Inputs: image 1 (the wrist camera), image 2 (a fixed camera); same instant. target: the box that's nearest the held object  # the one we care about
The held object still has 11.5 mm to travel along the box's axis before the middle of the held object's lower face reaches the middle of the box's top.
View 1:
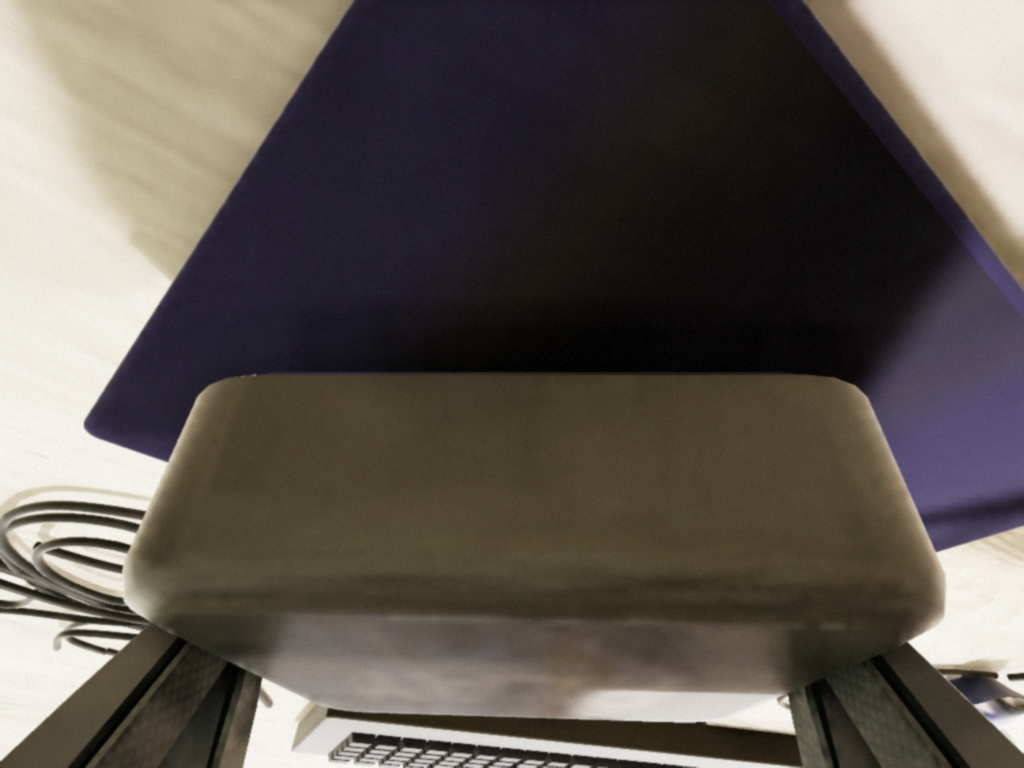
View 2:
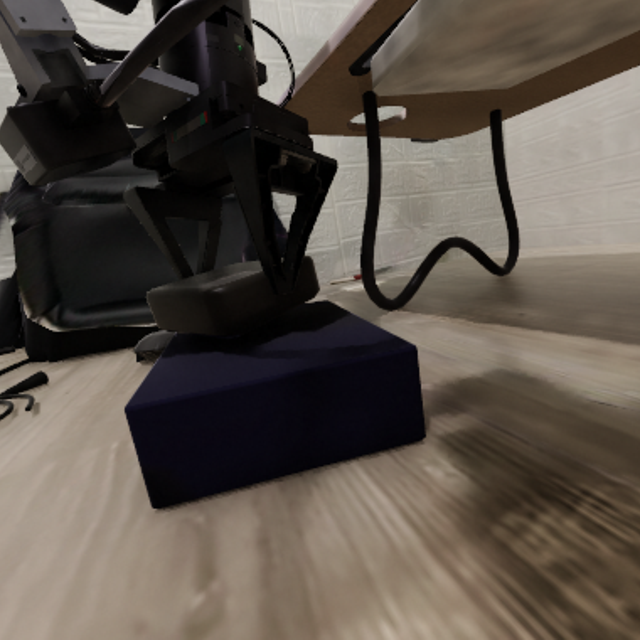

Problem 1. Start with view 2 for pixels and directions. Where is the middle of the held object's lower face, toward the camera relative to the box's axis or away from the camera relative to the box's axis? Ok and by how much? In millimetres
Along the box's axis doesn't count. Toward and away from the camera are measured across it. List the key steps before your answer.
View 2: leading end at (241, 313), box at (260, 331)
View 1: leading end at (525, 503), box at (617, 458)
Let g be the gap along the axis, d the offset away from view 2's camera, and s the offset to the right in view 2
s ≈ -9.6 mm
In view 2 it looks 14.6 mm out along the axis: 0.97 g + 0.23 d + 0.01 s = 14.6
In view 1 it looks -17.0 mm across the axis (right is positive): -0.66 d + 0.75 s = -17.0
Solving: g = 11.6 mm, d = 14.8 mm
=> away, 14.8 mm
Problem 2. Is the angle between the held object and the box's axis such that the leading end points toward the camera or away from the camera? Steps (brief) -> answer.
If it were straight, the held object would be seen about 80° from end-on
It's seen about 76° from end-on
Its tail end leans 80 - 76 = 4° toward the camera, so its leading end points away from the camera
=> away
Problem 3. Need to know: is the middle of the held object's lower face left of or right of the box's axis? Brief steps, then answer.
Leading end at (241, 313), box at (260, 331)
Gap along the axis ≈ 11.5 mm
Pushed straight on, it lands at (245, 329)
Its miss has a component of 14.8 px left
Scale that way ≈ 1.54 px/mm
Offset = 14.8 / 1.54 = 9.6 mm
=> left
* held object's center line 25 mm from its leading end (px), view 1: (523, 655)
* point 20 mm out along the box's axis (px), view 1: (628, 554)
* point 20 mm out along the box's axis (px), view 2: (254, 301)
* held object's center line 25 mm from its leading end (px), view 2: (231, 277)
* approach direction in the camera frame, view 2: [0.15, 0.97, 0.18]
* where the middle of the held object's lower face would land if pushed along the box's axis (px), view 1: (527, 451)
